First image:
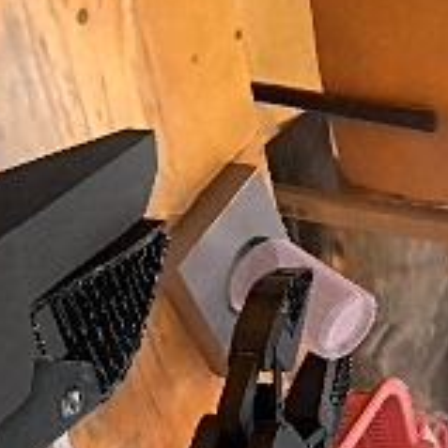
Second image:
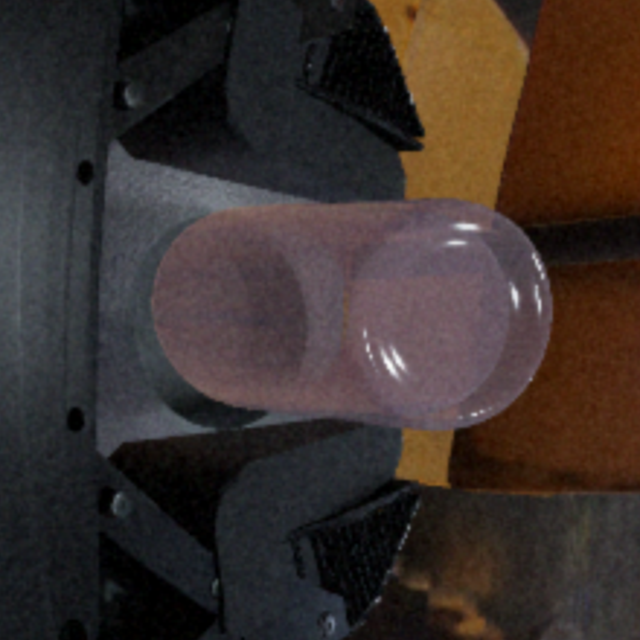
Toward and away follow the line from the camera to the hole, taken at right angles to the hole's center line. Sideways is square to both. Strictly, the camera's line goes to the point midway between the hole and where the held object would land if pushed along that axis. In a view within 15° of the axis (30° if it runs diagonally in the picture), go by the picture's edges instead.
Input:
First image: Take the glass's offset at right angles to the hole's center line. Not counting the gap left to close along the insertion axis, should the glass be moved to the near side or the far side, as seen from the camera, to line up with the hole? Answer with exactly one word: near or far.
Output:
far
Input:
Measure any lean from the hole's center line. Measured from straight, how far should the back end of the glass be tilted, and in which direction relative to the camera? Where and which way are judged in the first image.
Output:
9.5°, away from the camera
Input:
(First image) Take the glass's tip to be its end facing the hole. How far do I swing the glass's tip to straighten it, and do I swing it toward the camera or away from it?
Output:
9.5°, toward the camera
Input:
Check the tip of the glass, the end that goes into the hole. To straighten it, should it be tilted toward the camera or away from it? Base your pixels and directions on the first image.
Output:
Toward the camera
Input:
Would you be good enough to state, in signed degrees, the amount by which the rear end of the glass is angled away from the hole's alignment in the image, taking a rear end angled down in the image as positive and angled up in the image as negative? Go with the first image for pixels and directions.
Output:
+14.0°
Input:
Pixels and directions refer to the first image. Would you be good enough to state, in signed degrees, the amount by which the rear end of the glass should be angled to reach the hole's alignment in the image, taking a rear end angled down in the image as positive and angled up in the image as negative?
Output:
-14.0°
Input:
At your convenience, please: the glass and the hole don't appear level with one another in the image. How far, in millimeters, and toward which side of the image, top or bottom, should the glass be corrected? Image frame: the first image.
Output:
Toward the bottom, 3.5 mm
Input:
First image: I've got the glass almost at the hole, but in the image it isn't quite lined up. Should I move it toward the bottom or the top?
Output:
bottom
